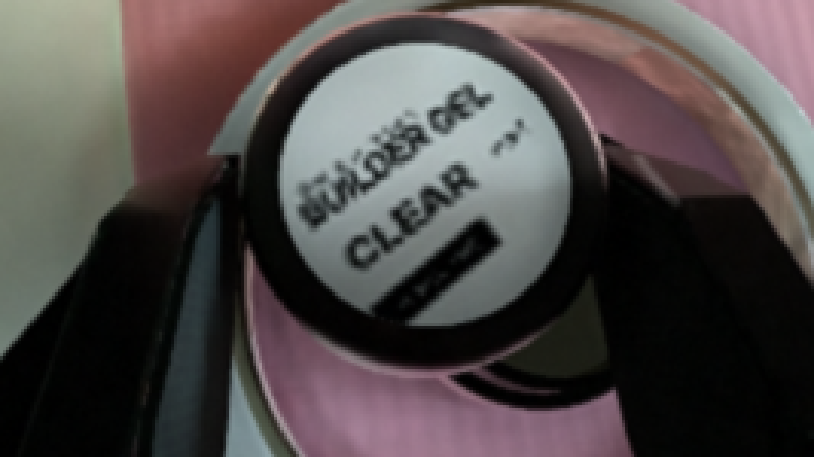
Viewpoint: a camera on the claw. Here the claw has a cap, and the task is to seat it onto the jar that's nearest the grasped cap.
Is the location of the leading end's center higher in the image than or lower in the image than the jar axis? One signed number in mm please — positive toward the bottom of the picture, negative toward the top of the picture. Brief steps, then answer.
Leading end at [416, 211], jar at [553, 250]
Gap along the axis ≈ 4.4 mm
Pushed straight on, it lands at [413, 219]
Its miss has a component of 29.8 px toward the top of the picture
Scale that way ≈ 8.28 px/mm
Offset = 29.8 / 8.28 = 3.6 mm
Final answer: -3.6

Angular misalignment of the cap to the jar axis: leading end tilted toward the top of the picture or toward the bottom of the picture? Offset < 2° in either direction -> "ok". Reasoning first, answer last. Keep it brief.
Leading end at [416, 211]
10 mm back along its center line: [423, 191]
If it were straight, that would be at [423, 192]
The difference has a component of 0.6 px toward the top of the picture
At about 9.36 px/mm, that's 0.6 / 9.36 = 0.1 mm
Its rear end leans asin(0.1 / 10) = 1° that way, so its leading end points toward the bottom of the picture
Final answer: ok
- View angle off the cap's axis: 13°
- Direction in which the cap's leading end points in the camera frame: [-0.03, 0.29, 0.96]
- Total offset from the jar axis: 17.2 mm
